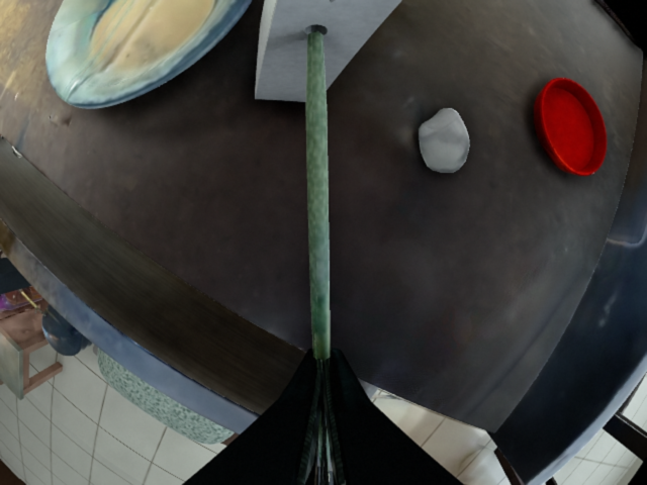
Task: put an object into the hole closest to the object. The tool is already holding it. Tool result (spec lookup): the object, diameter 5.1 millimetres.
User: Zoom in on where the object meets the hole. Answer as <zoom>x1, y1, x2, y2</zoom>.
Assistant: <zoom>280, 10, 400, 130</zoom>
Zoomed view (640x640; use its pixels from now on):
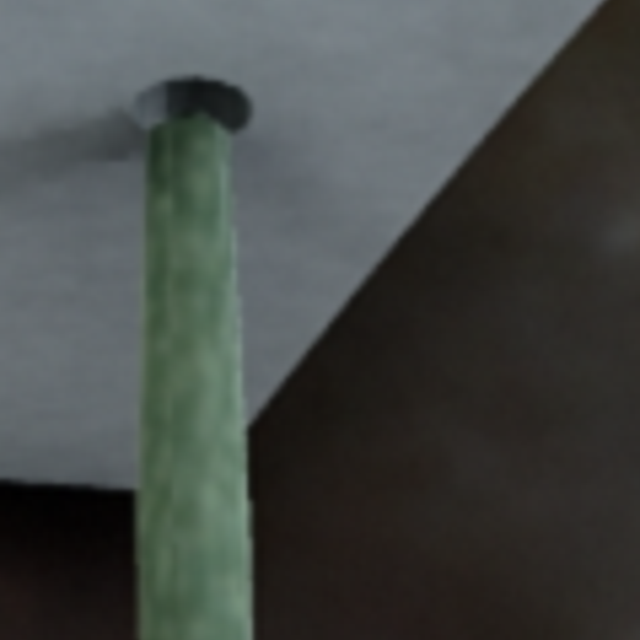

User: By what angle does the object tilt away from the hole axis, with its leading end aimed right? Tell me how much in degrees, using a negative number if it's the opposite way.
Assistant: -1

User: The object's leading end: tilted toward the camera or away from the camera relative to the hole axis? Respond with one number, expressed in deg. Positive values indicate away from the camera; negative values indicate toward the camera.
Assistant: -9

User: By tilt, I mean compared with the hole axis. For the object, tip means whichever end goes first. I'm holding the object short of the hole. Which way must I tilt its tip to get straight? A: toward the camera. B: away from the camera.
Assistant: B

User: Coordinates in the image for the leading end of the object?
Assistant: (186, 118)

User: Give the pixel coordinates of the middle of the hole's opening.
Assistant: (192, 110)

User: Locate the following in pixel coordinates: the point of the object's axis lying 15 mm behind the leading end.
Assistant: (191, 400)

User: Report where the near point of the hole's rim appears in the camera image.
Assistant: (192, 77)

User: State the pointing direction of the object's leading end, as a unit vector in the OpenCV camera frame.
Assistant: [-0.02, -0.97, -0.25]

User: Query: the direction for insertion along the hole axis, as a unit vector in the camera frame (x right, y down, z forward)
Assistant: [0.00, -1.00, -0.08]

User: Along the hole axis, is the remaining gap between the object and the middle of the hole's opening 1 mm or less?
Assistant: Yes

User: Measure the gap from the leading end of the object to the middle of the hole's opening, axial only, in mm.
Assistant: 0.3 mm

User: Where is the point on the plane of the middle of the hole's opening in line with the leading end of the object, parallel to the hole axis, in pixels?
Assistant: (186, 113)
